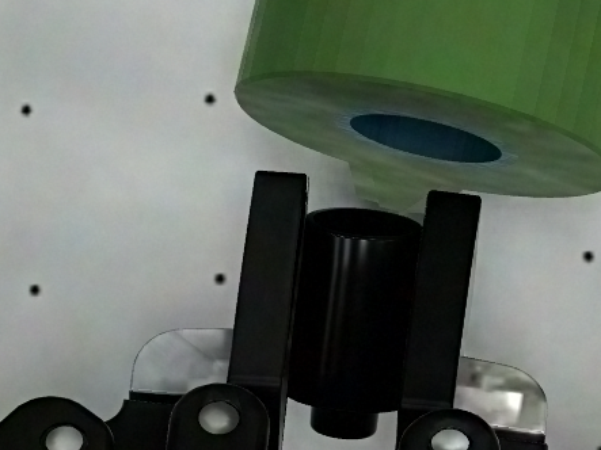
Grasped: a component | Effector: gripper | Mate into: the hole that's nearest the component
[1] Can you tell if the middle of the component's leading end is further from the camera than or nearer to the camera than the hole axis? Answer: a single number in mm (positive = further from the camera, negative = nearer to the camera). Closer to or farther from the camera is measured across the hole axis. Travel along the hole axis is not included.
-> -1.3
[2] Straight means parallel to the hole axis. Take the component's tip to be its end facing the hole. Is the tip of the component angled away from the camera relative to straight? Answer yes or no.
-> no
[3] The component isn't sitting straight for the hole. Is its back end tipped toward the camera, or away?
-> Away
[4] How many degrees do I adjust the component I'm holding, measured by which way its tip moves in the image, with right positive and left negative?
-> 6.6°
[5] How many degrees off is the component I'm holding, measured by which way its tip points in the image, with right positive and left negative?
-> -6.6°
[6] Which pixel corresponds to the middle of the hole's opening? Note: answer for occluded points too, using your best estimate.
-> (425, 138)
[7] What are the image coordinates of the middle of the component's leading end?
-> (364, 222)
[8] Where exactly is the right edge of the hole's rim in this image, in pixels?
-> (501, 155)
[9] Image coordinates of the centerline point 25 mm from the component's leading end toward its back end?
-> (345, 408)
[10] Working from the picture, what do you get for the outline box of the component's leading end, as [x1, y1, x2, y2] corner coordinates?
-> [302, 206, 426, 239]
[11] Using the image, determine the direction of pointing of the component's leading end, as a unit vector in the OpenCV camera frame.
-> [0.11, -0.97, -0.21]
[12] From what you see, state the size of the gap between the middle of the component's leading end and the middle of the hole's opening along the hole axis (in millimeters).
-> 13.0 mm
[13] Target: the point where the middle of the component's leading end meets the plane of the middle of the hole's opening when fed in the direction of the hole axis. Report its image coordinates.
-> (385, 127)
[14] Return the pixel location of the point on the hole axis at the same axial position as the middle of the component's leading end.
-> (404, 233)
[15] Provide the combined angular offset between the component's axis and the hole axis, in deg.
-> 27.2°
